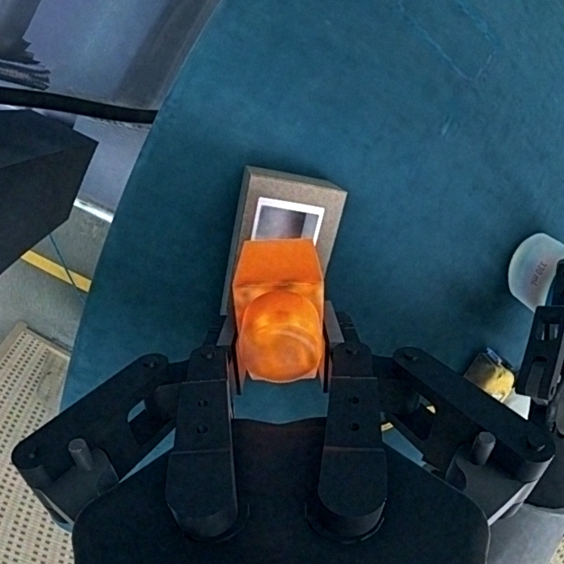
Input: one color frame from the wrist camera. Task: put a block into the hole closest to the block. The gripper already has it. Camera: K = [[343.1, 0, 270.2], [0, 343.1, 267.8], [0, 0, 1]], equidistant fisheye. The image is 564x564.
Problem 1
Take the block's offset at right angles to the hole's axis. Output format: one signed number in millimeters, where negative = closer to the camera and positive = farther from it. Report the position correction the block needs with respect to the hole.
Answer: -4.6
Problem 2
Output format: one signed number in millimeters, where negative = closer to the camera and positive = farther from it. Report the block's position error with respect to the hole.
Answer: 4.6
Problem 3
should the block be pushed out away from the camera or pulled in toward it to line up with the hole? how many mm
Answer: pulled in toward the camera, 4.6 mm
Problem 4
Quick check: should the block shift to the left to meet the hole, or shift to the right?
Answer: It should shift to the right.
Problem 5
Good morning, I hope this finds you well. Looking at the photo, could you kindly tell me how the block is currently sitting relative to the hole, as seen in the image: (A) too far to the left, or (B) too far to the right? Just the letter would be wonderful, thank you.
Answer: A
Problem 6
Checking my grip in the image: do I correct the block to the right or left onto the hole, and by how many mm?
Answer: Right, 4.6 mm
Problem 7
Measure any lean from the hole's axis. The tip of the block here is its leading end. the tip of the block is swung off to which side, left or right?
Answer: right
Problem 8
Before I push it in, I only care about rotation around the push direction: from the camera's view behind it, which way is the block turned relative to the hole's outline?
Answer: Counterclockwise
